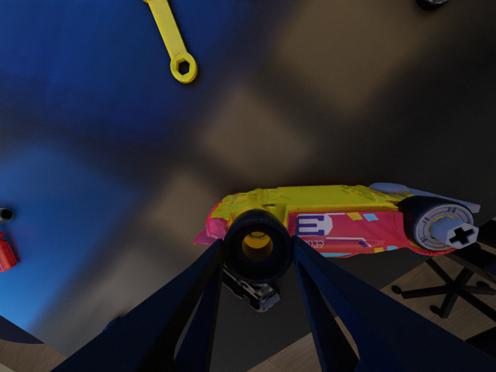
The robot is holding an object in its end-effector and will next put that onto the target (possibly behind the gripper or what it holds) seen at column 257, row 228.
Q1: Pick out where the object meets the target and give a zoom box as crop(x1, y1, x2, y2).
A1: crop(220, 200, 320, 300)
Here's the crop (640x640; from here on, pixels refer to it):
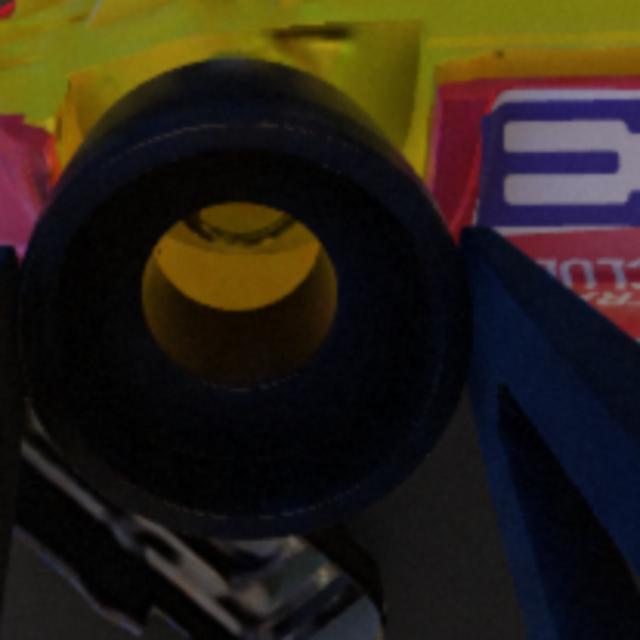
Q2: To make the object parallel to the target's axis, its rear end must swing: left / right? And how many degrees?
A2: Left, 2.9 degrees
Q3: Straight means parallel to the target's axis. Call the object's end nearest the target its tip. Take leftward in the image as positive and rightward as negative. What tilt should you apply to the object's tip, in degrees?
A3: -2.9°
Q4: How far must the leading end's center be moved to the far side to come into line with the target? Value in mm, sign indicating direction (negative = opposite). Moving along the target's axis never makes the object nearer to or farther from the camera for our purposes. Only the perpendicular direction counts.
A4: -0.2
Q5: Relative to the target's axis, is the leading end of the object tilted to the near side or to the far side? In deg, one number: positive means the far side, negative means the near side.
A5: 4.3
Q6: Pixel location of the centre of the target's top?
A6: (238, 183)
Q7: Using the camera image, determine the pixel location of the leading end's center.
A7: (235, 228)
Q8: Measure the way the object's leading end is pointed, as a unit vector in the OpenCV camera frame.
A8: [0.03, -0.15, 0.99]
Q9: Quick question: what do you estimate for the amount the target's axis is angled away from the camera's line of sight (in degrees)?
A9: 28.8 degrees
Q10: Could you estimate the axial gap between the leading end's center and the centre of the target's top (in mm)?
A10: 10.7 mm
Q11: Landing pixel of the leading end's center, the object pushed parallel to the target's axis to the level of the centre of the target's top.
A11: (237, 185)
